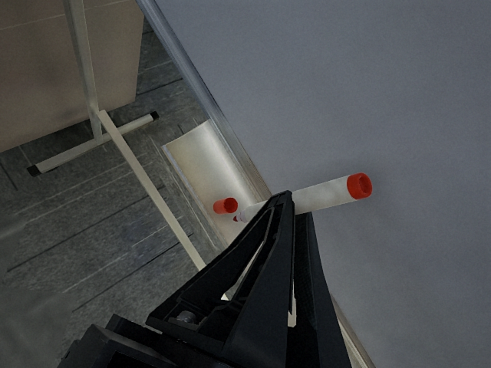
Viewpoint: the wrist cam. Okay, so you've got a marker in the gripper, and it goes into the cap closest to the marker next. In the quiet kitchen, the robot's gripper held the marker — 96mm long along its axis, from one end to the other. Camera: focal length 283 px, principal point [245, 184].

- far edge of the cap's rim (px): [236, 204]
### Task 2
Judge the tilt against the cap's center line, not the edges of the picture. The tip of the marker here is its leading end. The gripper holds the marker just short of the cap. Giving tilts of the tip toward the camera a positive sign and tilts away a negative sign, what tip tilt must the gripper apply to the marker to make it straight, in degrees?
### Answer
-11°
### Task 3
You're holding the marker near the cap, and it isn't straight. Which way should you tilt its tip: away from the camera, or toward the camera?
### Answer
away
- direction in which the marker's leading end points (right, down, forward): [-0.56, 0.24, 0.79]
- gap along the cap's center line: 0.11 cm
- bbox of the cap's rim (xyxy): [224, 198, 236, 212]
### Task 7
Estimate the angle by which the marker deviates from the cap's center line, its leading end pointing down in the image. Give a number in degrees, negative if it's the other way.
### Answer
6
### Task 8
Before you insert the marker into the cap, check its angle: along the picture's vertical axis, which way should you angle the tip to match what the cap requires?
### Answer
Up
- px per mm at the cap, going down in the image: 1.5
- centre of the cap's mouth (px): [230, 205]
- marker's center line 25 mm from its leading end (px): [256, 213]
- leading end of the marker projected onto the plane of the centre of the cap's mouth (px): [233, 219]
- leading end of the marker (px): [233, 219]
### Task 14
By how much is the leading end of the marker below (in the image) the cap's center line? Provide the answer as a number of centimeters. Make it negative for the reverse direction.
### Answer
0.95
